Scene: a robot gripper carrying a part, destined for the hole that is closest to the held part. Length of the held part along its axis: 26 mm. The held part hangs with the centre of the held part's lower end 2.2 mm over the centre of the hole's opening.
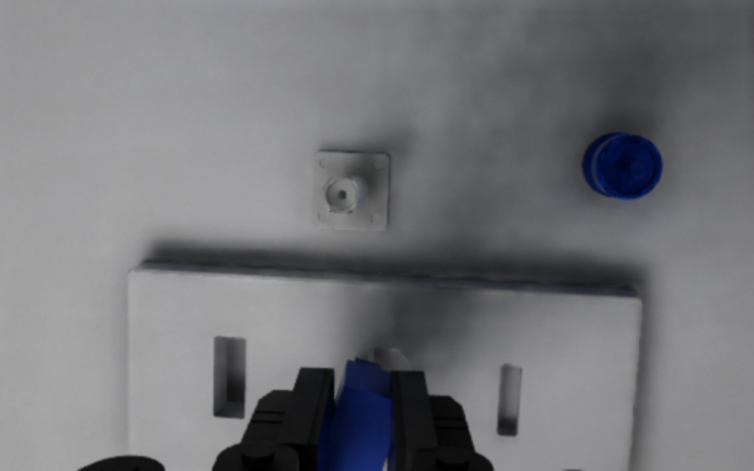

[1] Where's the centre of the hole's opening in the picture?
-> [389, 388]
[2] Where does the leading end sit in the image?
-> [361, 395]
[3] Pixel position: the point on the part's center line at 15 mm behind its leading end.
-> [359, 421]
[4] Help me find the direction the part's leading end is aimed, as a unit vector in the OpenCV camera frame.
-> [0.01, -0.14, 0.99]
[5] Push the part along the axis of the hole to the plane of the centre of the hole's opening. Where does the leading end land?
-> [362, 392]
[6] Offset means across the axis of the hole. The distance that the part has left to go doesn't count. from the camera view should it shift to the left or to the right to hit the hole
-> to the right
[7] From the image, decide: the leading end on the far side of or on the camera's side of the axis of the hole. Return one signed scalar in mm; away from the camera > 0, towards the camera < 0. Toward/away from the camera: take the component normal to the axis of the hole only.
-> 3.0
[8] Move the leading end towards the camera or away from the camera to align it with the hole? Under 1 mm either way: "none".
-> towards
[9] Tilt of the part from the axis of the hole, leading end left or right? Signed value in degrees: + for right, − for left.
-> -6
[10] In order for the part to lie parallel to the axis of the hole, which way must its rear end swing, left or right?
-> left
